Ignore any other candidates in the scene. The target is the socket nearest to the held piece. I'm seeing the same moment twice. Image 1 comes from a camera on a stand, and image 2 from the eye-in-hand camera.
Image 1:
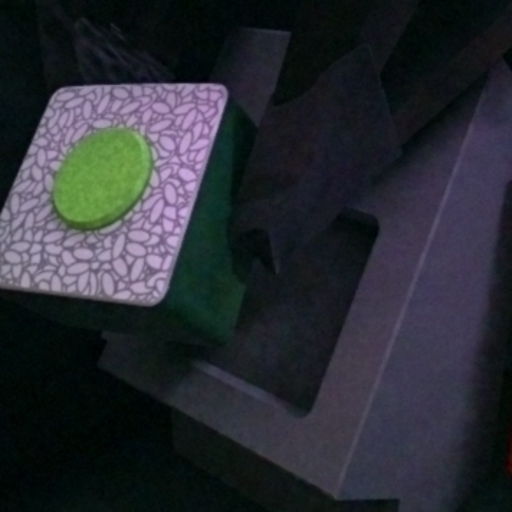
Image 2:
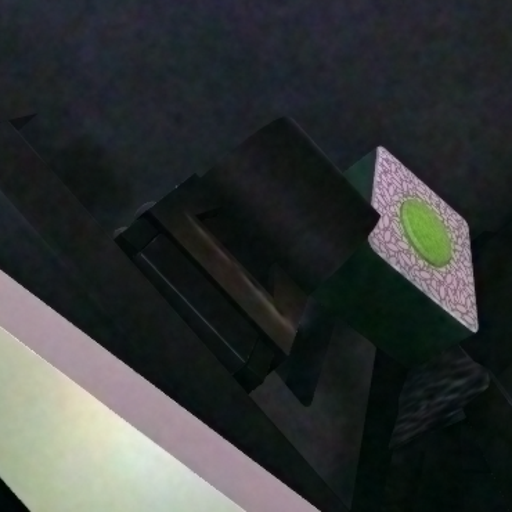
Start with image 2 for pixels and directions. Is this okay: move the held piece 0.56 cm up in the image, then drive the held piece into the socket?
No. Tilt the held piece's back end 11° away from the camera, pivoting on its leading end. Twist it 14° clockwise, as seen from its back end. Then make that move, and slide it straight in.

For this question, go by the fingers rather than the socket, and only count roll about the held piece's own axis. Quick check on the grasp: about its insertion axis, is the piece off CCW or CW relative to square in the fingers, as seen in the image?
CCW

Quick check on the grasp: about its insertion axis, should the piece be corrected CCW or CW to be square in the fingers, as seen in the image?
CW
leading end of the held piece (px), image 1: [171, 237]
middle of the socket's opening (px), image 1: [265, 287]
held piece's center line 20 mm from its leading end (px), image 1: [104, 186]
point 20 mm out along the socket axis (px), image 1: [204, 261]
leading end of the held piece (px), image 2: [365, 271]
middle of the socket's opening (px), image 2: [281, 297]
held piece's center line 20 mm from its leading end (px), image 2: [422, 234]
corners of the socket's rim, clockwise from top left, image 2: [259, 205], [339, 308], [309, 414], [204, 282]
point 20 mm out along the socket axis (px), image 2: [339, 261]
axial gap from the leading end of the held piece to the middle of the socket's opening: 2.50 cm
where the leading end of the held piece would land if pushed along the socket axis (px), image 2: [291, 316]
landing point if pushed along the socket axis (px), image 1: [250, 271]
